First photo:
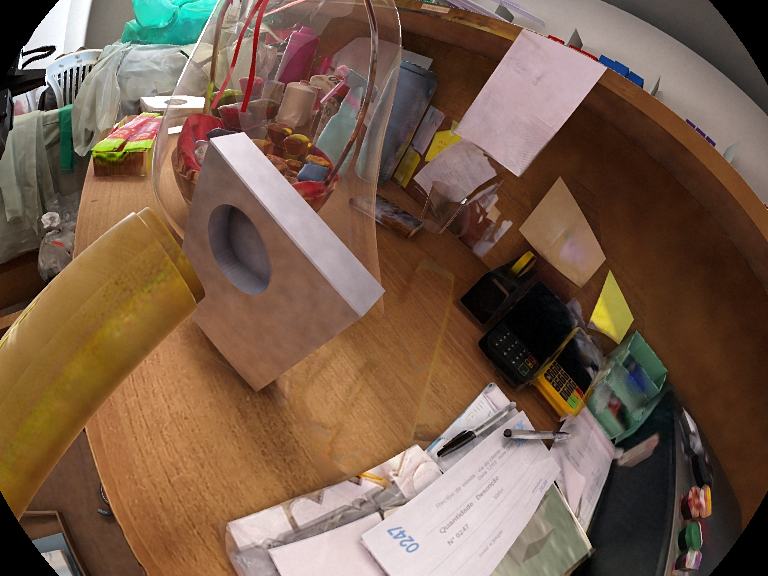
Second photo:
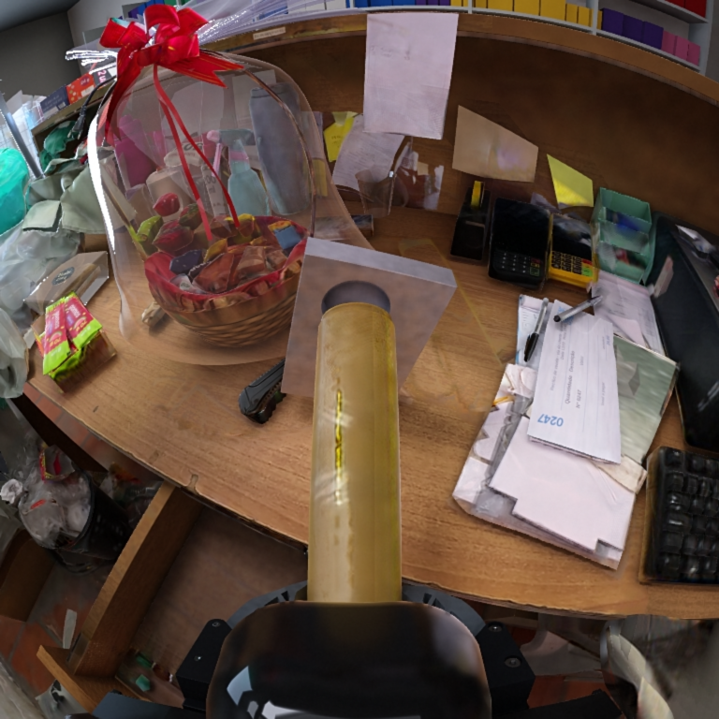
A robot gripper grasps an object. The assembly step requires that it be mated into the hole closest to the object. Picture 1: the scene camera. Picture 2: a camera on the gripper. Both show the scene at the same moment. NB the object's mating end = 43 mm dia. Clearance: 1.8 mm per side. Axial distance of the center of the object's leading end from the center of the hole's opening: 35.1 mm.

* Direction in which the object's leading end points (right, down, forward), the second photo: [0.01, -0.90, 0.44]
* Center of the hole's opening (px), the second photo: [355, 308]
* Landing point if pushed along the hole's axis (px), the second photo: [356, 285]
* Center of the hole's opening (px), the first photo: [236, 251]
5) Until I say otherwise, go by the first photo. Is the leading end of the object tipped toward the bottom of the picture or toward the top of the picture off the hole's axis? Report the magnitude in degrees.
9 deg up
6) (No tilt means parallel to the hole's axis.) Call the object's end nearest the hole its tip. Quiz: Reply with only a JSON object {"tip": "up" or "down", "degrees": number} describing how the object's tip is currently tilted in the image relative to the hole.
{"tip": "up", "degrees": 9}
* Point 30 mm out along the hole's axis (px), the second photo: [355, 339]
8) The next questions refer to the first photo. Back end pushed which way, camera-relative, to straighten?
Toward the camera.
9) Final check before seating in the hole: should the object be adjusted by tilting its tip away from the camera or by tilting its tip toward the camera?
It should be adjusted by tilting its tip 12° away from the camera.
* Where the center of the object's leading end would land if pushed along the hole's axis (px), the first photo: [241, 220]
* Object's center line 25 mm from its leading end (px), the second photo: [356, 362]
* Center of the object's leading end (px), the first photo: [173, 254]
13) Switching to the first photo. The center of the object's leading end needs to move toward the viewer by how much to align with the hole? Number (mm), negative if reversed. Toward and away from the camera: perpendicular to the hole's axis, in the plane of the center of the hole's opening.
-15
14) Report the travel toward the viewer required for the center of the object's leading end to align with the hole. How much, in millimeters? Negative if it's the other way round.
-15
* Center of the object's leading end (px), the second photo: [356, 322]
